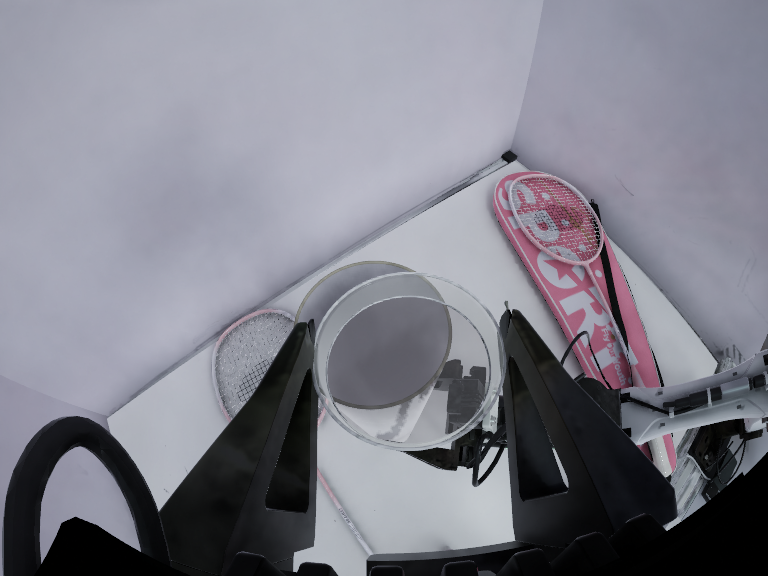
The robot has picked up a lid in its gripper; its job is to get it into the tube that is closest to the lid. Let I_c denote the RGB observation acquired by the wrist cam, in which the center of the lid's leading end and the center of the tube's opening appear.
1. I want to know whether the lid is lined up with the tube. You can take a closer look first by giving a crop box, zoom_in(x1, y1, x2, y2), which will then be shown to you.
zoom_in(250, 200, 590, 540)
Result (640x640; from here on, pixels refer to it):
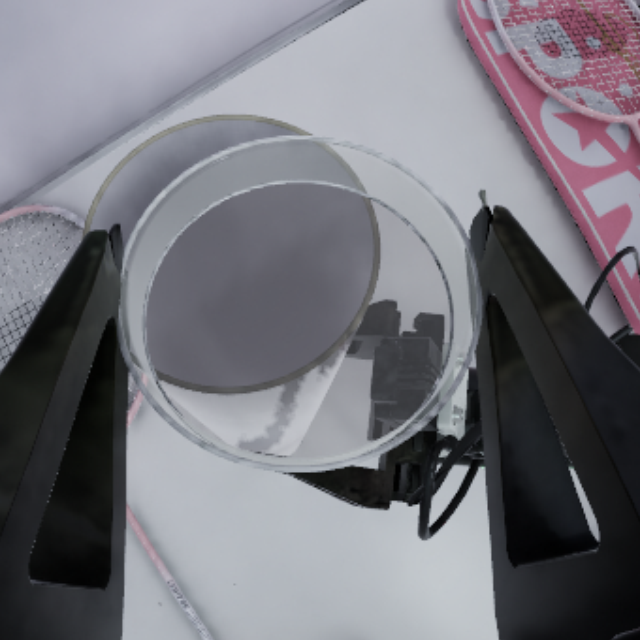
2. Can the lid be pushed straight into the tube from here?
Not yet. Tilt the lid's tail end 6 degrees towards the camera, pivoting on its lower end. Shift the lid 12.9 mm left and 18.2 mm away from the camera. Then slide it straight in.
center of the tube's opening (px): [227, 241]
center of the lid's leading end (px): [298, 311]
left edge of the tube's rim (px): [85, 253]
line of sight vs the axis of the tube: 23 degrees
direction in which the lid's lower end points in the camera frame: [0.06, 0.58, 0.81]
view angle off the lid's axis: 22 degrees
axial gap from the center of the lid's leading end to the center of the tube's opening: 4.7 mm
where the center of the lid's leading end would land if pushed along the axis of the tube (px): [297, 317]
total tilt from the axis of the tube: 6 degrees
